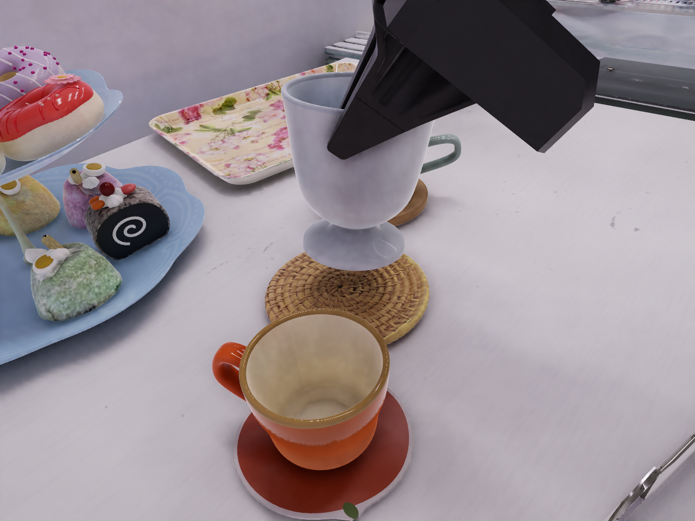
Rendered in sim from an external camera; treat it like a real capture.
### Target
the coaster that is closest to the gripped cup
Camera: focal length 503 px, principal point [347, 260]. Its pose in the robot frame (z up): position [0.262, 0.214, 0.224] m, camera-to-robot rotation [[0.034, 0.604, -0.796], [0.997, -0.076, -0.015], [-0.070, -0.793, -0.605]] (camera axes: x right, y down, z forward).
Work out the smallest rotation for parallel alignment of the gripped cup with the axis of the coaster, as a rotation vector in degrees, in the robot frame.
[6, 5, 0]
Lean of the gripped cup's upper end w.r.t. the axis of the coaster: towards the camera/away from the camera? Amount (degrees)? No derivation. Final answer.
5° away
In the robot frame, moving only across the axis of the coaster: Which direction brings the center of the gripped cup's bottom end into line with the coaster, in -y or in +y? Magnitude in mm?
7.0 mm -y
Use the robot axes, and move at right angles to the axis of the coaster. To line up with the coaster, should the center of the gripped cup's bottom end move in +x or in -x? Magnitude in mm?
6.0 mm +x
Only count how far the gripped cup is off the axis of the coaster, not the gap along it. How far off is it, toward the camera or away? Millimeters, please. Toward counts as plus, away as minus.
-5.9 mm
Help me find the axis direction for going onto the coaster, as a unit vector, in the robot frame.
[0.00, 0.00, -1.00]
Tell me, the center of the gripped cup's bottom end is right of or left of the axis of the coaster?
right
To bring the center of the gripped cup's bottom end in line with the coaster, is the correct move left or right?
left
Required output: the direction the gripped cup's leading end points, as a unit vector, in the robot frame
[0.08, -0.11, -0.99]
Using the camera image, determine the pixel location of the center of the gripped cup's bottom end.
[353, 242]
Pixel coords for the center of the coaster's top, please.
[346, 286]
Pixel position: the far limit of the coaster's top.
[343, 240]
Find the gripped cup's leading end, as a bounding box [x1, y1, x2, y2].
[302, 218, 404, 270]
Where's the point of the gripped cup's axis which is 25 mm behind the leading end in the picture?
[355, 207]
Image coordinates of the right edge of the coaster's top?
[428, 280]
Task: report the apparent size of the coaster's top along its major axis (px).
163
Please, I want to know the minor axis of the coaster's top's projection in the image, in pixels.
106
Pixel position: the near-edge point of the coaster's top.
[350, 347]
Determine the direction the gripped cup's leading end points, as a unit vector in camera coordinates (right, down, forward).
[-0.03, 0.84, 0.54]
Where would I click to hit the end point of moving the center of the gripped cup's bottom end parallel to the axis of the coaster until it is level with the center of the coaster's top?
[356, 280]
